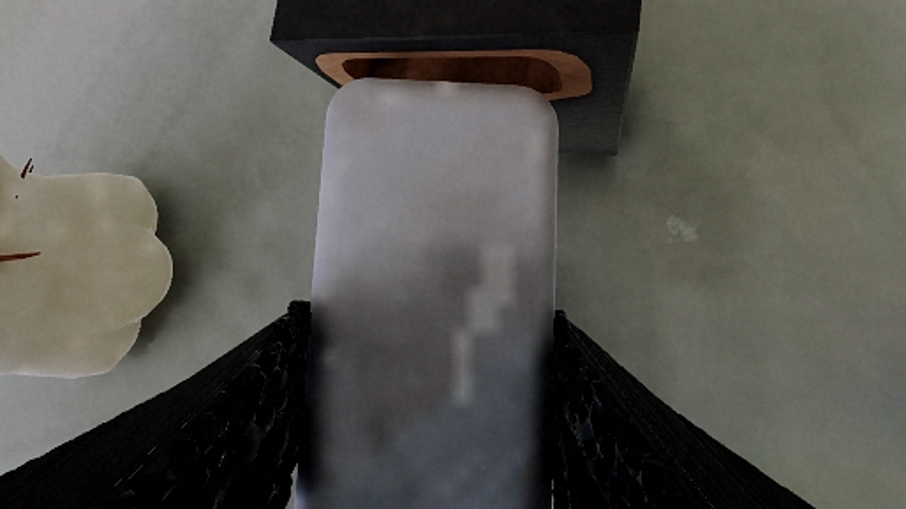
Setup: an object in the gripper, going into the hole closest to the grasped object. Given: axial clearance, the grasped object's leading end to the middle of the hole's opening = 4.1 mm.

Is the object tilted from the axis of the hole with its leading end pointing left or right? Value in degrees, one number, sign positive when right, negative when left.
-5

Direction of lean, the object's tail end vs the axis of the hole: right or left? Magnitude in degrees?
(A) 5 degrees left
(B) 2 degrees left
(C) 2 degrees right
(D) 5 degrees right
D

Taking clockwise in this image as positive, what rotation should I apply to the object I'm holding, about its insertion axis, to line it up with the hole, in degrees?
-19°

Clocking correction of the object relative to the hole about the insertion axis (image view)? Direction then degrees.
CCW 19 deg

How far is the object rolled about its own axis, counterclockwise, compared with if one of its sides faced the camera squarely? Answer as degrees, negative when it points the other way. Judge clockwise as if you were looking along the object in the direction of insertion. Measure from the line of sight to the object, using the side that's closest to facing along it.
+1

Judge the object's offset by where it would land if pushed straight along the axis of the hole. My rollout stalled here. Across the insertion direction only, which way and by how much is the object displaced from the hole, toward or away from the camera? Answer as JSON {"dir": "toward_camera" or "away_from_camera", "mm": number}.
{"dir": "toward_camera", "mm": 5.3}

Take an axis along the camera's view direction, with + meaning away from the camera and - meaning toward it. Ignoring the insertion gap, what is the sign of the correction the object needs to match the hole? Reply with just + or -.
+
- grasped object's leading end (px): [444, 87]
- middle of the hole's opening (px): [448, 78]
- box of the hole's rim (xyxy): [343, 56, 562, 96]
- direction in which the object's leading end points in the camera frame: [0.05, -0.99, 0.12]
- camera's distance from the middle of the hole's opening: 10.9 cm
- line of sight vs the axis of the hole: 69 degrees
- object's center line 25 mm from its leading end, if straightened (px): [429, 196]
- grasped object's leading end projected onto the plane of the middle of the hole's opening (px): [447, 69]
